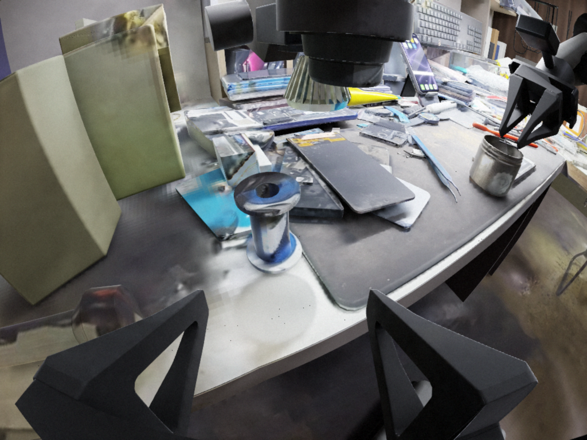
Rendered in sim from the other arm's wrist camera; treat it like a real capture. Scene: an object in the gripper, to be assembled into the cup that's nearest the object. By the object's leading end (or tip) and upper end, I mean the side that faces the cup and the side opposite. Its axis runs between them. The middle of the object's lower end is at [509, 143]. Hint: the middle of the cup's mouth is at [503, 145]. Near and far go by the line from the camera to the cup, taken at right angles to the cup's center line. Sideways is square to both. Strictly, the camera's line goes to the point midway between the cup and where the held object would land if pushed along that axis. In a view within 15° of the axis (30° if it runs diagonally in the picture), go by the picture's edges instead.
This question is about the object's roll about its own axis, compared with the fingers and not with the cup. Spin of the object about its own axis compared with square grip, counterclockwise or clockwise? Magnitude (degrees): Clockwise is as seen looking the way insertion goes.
counterclockwise, 30 degrees

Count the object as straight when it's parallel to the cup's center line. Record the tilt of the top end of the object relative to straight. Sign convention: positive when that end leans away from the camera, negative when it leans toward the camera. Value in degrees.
-12°

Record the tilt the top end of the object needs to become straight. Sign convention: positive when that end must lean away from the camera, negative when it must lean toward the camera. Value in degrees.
12°

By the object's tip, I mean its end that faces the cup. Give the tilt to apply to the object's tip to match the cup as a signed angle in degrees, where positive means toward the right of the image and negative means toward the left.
-5°

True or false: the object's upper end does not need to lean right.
false
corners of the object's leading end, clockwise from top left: [500, 136], [518, 143], [518, 149], [499, 142]
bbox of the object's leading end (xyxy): [499, 136, 518, 149]
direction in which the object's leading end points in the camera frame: [0.23, 0.67, 0.71]
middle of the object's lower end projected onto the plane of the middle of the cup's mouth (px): [507, 146]
